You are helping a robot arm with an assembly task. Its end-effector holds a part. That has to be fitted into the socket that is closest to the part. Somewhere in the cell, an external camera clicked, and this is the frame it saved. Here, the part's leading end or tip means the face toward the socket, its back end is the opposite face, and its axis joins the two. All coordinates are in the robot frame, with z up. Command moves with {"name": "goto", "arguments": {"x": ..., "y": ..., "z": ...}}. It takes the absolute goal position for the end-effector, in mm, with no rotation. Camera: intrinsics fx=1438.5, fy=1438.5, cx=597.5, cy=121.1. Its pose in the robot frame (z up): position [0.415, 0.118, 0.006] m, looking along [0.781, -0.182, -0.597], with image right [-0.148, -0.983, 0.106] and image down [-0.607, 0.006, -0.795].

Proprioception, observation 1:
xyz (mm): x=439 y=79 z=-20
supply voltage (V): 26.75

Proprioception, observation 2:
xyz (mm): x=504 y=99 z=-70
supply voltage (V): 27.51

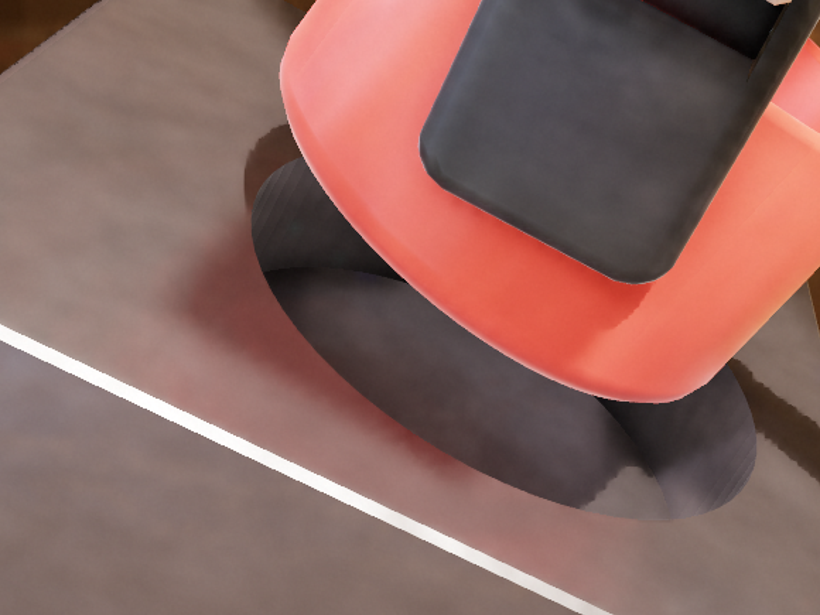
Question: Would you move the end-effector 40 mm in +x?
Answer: {"name": "goto", "arguments": {"x": 544, "y": 99, "z": -70}}

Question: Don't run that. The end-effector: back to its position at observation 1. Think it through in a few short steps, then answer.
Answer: Now at x=504 y=99 z=-70
Move by x=-65 y=-20 z=50
x: 504 - 65 = 439
y: 99 - 20 = 79
z: -70 + 50 = -20
Answer: {"name": "goto", "arguments": {"x": 439, "y": 79, "z": -20}}
